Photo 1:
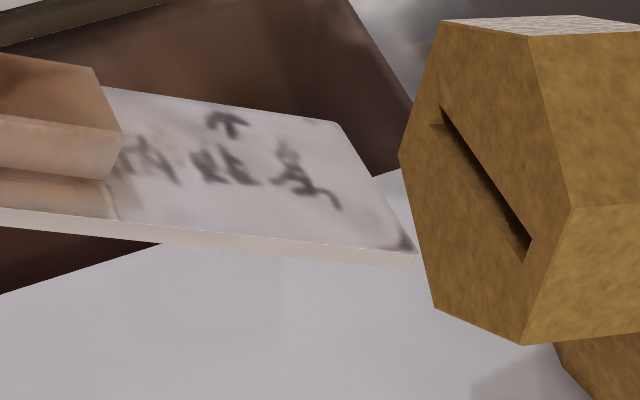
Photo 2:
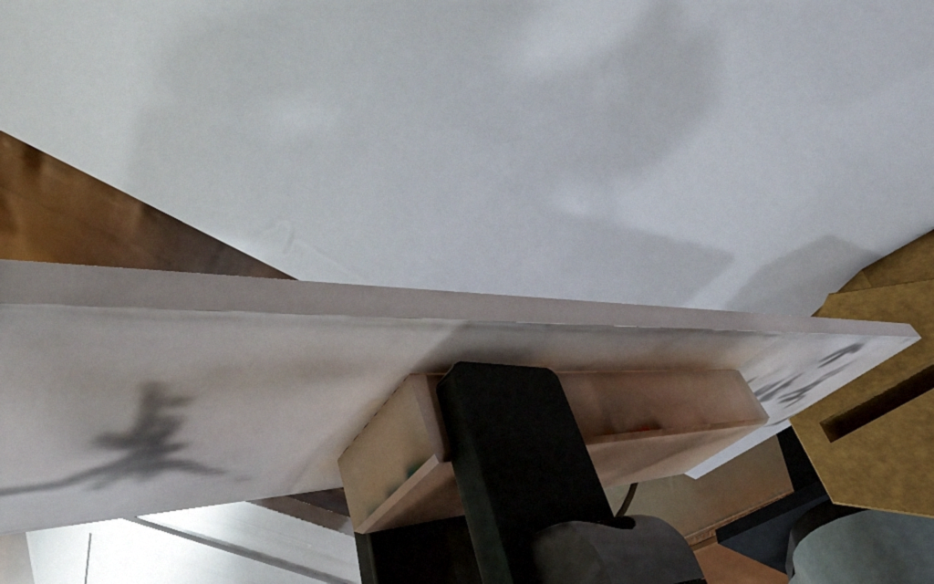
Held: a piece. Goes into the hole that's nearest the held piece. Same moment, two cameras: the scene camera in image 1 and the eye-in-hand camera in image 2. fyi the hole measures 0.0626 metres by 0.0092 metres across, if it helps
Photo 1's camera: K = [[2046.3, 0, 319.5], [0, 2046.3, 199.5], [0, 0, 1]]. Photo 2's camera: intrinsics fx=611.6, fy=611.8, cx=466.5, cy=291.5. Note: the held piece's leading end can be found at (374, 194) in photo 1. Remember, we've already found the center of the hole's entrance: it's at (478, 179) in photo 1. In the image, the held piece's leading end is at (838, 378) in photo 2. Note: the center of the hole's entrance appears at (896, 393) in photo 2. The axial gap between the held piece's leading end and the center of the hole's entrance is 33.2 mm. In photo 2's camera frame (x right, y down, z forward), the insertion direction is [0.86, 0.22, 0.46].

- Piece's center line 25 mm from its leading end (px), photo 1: (298, 183)
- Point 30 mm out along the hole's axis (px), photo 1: (383, 186)
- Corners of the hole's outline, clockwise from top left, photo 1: (436, 99), (532, 238), (522, 264), (428, 124)
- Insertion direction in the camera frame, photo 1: [0.90, -0.07, 0.43]
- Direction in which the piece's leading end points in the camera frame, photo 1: [0.83, 0.11, 0.54]
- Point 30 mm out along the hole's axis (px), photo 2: (849, 380)
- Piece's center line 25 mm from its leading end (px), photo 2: (805, 380)
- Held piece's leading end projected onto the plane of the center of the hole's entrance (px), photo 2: (890, 393)
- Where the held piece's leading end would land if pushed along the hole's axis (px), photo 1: (479, 185)

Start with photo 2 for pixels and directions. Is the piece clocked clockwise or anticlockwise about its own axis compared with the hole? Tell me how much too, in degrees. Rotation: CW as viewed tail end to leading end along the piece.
Anticlockwise, 1°

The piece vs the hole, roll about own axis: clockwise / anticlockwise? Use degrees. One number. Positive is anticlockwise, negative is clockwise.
+1

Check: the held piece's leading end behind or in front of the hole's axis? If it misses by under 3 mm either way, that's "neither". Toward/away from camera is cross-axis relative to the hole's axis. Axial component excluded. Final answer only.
neither

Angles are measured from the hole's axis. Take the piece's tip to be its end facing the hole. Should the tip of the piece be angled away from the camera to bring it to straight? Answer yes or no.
no

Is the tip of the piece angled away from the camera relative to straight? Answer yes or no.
yes

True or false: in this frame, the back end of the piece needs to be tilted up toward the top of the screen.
True

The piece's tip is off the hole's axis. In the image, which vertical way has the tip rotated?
Up

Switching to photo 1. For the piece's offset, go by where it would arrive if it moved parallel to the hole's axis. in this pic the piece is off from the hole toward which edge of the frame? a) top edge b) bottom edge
b
